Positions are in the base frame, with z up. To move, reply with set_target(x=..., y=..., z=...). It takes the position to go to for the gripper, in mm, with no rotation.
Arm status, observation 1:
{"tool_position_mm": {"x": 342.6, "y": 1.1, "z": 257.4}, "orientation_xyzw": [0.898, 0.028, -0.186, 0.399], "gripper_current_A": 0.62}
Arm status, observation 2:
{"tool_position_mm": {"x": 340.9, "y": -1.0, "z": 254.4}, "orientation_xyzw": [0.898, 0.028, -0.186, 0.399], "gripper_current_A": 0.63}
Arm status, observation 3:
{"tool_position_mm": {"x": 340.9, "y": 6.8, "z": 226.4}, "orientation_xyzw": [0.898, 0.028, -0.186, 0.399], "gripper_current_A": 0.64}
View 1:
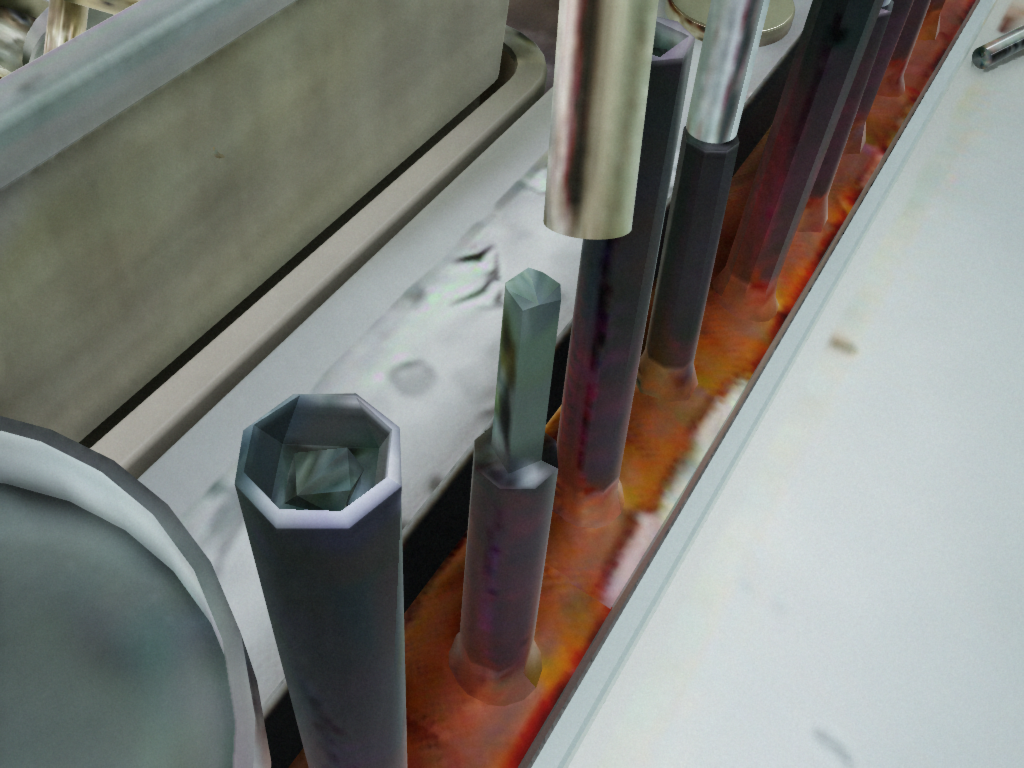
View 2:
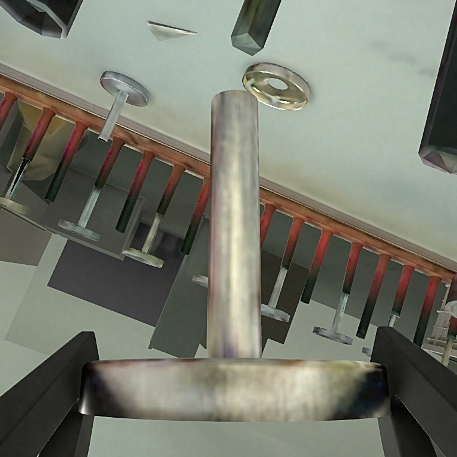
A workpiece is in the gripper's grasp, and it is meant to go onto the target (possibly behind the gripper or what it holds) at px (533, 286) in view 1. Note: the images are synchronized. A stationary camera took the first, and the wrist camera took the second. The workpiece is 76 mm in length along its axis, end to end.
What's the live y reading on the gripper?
6.8 mm
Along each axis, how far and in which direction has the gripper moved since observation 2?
{"x": 0.0, "y": 7.8, "z": -28.0}
